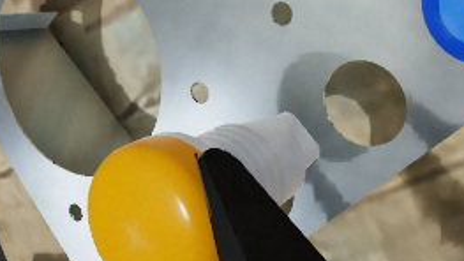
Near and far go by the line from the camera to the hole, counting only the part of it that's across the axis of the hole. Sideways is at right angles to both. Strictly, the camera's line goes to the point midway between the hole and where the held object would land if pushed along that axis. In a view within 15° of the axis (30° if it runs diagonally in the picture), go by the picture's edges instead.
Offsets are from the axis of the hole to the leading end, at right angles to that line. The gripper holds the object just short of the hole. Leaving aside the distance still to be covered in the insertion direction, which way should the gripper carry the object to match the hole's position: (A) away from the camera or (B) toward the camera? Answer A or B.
B

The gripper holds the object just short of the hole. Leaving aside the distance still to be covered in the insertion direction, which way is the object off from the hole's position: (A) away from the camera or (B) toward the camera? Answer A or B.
A
